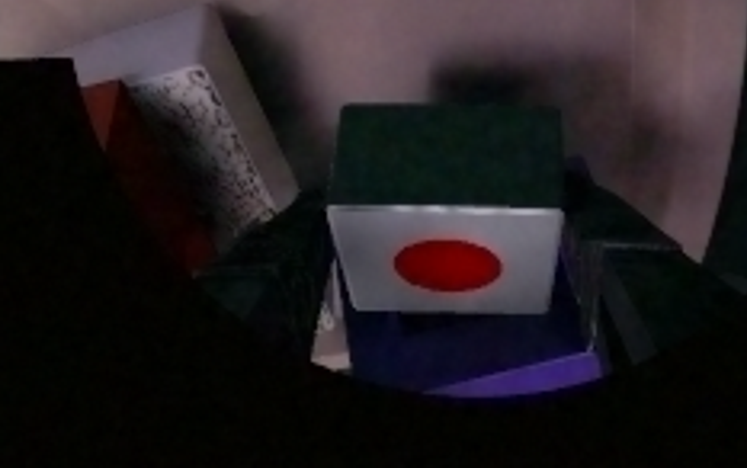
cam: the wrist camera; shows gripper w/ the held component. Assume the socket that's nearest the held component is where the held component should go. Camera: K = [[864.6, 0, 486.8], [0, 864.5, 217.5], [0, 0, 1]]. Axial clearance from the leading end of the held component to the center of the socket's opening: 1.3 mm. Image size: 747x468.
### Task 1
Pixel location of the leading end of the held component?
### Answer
(453, 267)

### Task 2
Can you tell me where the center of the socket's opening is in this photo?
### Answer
(479, 266)

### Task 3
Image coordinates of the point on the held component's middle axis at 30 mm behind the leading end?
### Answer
(445, 177)

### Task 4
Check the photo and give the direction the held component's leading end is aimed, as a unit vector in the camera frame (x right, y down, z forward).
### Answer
[0.01, 0.55, 0.84]

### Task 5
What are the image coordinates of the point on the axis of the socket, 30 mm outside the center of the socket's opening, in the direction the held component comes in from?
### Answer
(463, 179)

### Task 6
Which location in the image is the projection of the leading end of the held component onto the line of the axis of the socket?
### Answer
(479, 263)

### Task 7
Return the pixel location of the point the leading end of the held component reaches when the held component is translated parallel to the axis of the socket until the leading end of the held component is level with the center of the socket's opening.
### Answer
(454, 270)

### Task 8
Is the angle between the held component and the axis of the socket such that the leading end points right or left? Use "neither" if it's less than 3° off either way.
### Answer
left

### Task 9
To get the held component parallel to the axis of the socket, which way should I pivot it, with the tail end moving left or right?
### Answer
left

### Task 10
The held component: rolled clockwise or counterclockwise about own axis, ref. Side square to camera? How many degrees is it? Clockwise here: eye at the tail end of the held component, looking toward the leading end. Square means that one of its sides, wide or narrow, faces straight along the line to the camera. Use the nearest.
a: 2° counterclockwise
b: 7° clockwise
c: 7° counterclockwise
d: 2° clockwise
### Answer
b

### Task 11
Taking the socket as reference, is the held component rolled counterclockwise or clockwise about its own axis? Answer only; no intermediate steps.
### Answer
clockwise

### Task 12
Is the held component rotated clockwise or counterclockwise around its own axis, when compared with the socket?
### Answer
clockwise
